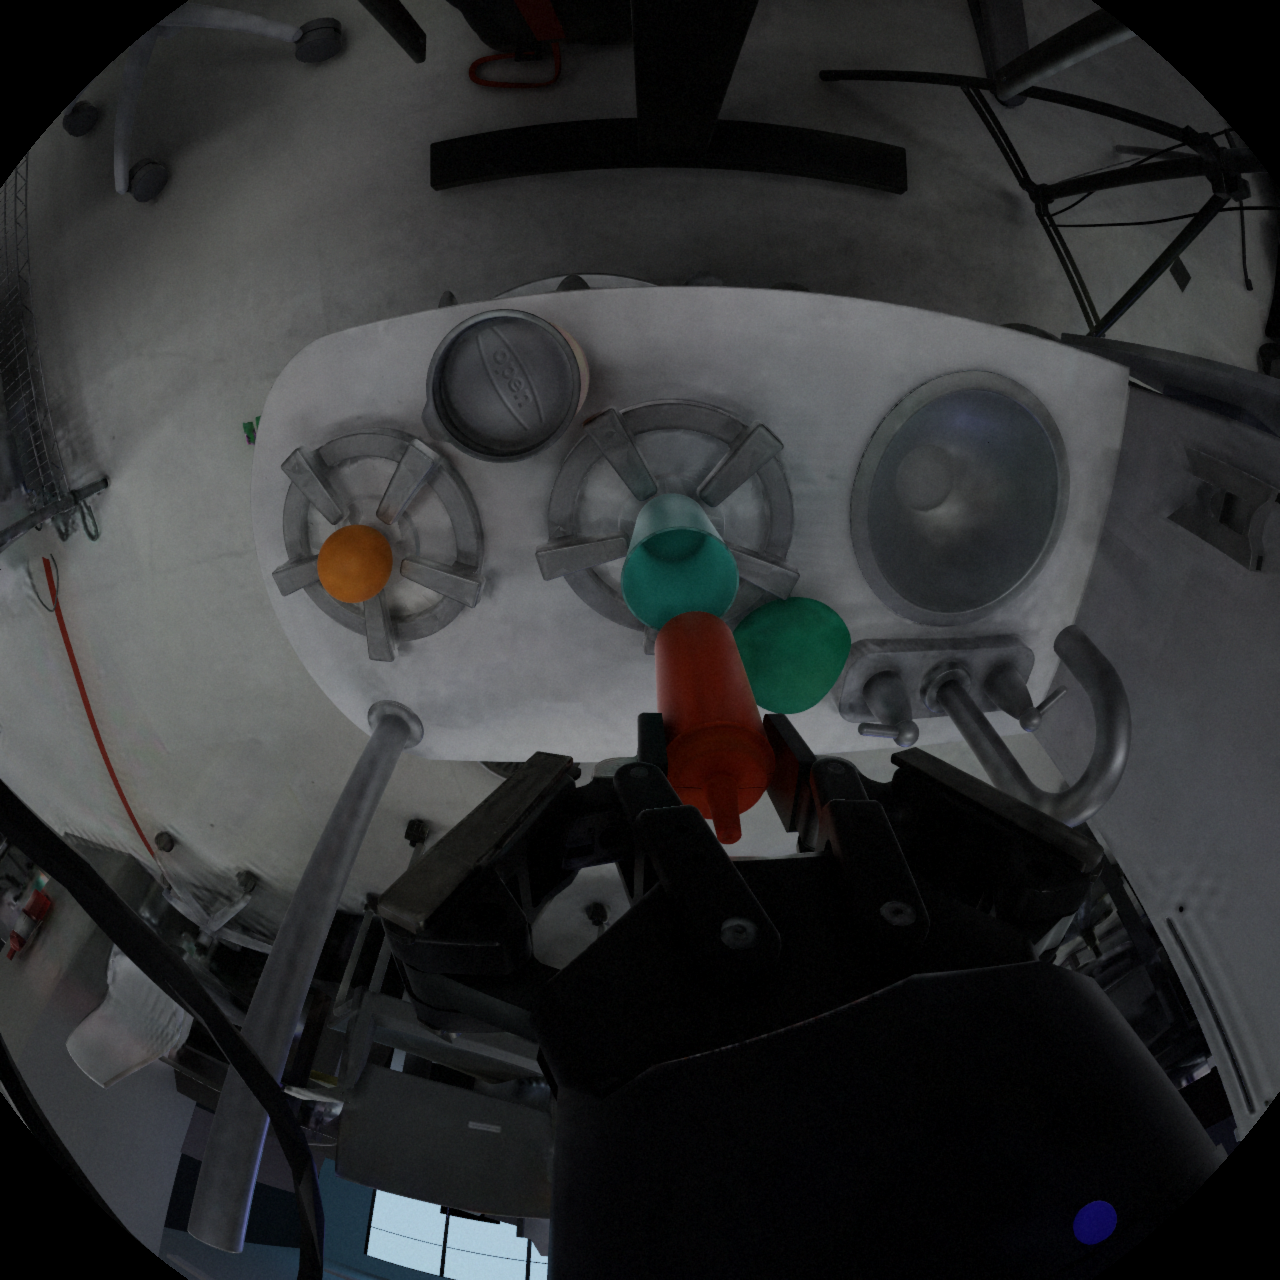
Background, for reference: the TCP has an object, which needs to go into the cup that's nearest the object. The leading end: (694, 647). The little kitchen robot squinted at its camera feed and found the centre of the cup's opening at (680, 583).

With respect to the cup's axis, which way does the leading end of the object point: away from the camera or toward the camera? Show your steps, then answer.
Leading end at (694, 647)
50 mm back along its center line: (706, 709)
If it were straight, that would be at (706, 722)
The difference has a component of 12.6 px toward the camera
At about 2.17 px/mm, that's 12.6 / 2.17 = 5.8 mm
Its back end leans asin(5.8 / 50) = 7° that way, so its leading end points away from the camera
=> away
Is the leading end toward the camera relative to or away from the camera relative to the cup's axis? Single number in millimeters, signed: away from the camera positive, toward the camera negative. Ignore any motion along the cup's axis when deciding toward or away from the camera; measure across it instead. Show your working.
Leading end at (694, 647), cup at (680, 583)
Gap along the axis ≈ 2.4 mm
Pushed straight in, it lands at (694, 644)
Its miss has a component of 63.3 px away from the camera
Scale that way ≈ 2.08 px/mm
Offset = 63.3 / 2.08 = 30.4 mm
=> 30.4
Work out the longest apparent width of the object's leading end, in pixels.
80
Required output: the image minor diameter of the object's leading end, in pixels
72
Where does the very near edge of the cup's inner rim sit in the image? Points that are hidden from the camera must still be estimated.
(671, 530)
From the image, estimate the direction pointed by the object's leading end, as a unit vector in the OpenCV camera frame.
[0.01, -0.42, 0.91]
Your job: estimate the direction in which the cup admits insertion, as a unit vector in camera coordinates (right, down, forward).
[0.00, -0.52, 0.85]
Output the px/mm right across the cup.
2.5
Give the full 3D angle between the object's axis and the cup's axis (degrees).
7
